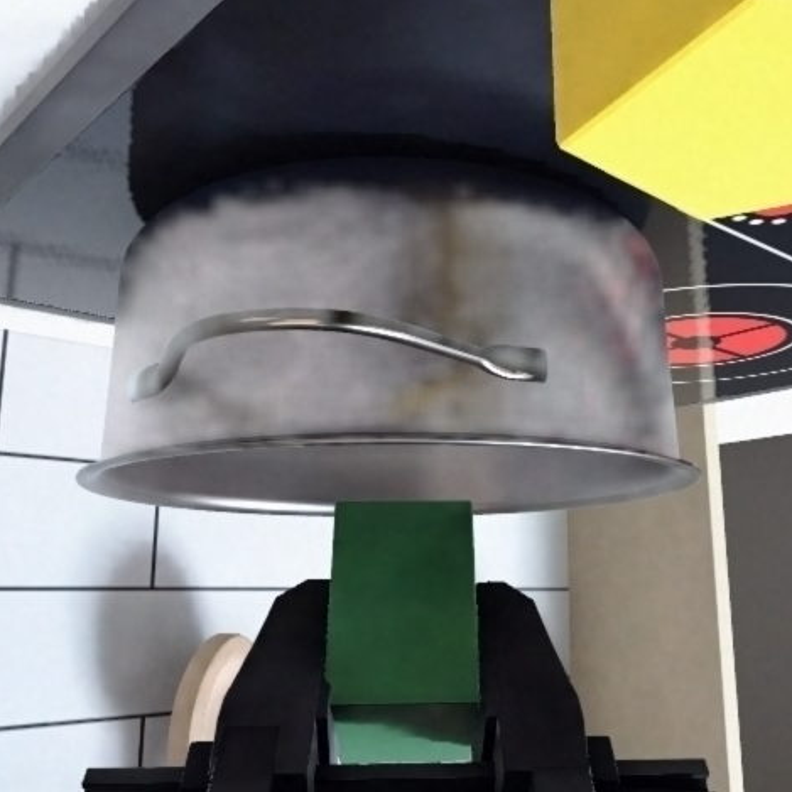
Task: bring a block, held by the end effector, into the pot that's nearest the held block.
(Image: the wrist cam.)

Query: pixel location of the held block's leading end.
[405, 544]
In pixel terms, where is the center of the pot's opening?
[396, 491]
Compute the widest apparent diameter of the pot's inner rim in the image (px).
590
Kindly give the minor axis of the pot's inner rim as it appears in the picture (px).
70
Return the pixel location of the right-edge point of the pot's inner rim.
[675, 489]
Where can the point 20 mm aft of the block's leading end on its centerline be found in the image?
[404, 641]
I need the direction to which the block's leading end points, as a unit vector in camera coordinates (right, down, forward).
[-0.03, -0.82, 0.57]
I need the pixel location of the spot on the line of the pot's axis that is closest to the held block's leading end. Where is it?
[396, 545]
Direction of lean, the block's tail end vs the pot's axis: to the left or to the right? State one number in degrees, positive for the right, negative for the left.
-1
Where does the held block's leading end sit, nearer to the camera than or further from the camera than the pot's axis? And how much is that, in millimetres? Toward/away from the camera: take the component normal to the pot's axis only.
Unclear from this view: somewhere between 7 mm nearer and 6 mm further. A closer look or another angle would help.
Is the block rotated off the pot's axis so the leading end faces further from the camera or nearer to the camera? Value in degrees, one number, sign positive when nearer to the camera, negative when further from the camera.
-22
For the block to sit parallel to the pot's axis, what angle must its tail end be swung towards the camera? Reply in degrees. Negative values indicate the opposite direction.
-22
